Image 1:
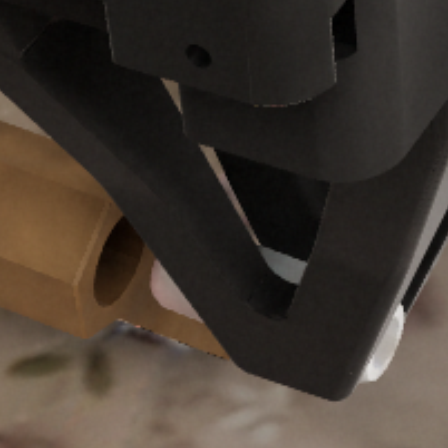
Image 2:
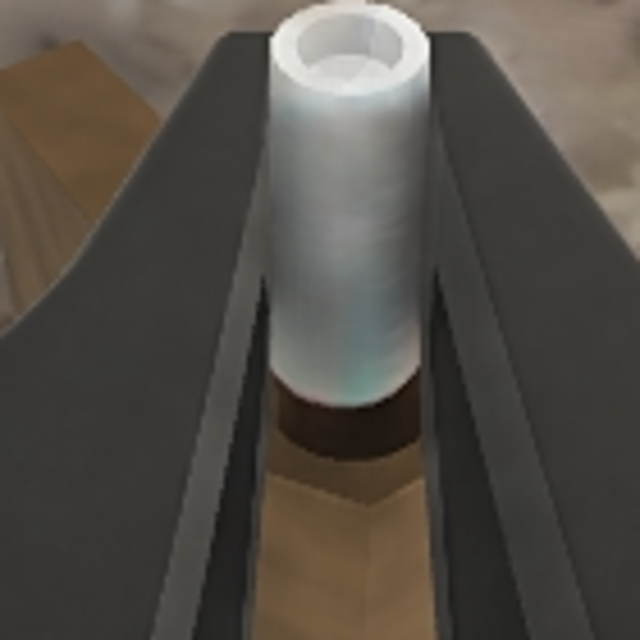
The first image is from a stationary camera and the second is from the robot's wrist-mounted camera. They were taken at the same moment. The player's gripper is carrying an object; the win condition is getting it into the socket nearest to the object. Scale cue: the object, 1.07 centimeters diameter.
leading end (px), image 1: [170, 260]
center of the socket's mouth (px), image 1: [120, 258]
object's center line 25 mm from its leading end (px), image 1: [360, 333]
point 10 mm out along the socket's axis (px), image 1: [193, 285]
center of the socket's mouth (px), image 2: [352, 396]
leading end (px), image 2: [343, 359]
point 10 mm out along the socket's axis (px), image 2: [354, 305]
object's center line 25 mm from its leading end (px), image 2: [349, 87]
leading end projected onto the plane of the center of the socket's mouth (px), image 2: [342, 416]
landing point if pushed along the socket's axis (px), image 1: [122, 242]

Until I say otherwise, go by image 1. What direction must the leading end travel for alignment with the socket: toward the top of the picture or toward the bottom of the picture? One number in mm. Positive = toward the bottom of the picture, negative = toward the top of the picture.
1.8

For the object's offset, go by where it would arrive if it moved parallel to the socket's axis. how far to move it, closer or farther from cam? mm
farther, 1.1 mm

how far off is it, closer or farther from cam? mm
closer, 1.1 mm

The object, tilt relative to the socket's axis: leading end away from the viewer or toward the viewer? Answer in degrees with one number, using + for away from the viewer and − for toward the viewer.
0
